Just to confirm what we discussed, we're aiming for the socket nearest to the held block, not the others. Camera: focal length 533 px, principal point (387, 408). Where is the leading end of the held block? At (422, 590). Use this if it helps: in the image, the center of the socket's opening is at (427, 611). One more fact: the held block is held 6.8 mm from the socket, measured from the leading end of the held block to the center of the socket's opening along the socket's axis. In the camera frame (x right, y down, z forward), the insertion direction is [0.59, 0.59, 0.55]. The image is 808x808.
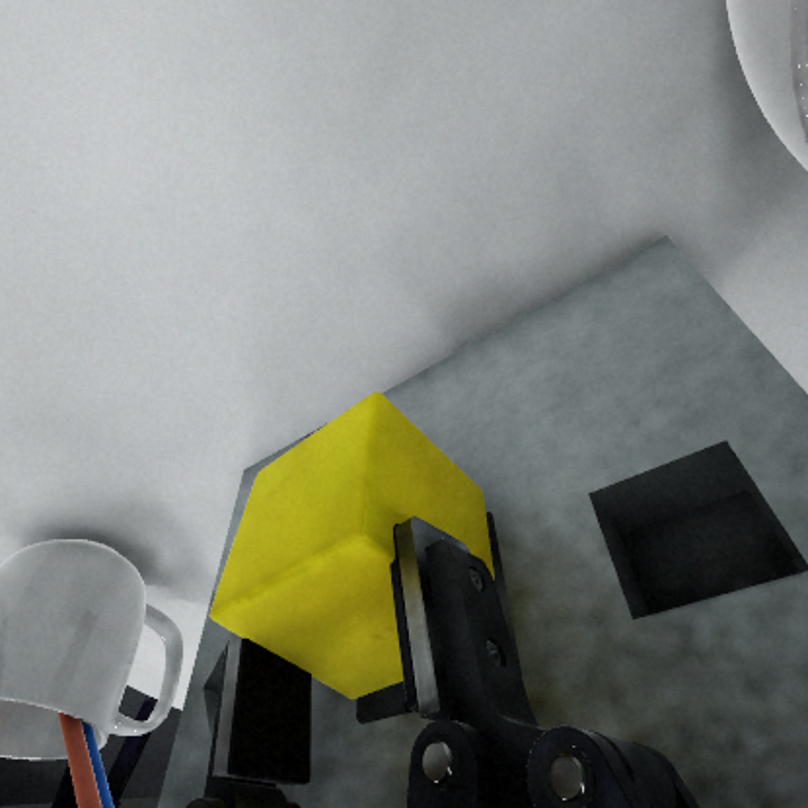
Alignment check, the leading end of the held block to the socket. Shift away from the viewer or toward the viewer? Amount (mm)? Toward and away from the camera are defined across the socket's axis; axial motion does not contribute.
0 mm

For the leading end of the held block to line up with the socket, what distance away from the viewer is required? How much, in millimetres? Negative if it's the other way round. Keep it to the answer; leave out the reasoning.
0

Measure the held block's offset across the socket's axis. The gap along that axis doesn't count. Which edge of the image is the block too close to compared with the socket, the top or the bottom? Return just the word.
top

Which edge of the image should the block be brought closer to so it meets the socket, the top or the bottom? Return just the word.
bottom

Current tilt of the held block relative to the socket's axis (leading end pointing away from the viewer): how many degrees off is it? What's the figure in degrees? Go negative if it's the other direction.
-8

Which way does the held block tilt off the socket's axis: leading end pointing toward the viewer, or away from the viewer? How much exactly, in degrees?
toward, 8°
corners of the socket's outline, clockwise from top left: (361, 561), (492, 508), (523, 684), (355, 726)
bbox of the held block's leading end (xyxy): [351, 490, 506, 703]
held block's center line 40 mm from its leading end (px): (323, 516)
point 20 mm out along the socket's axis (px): (387, 583)
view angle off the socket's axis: 40°
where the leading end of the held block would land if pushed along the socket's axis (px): (435, 600)
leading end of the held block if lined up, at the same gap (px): (414, 602)
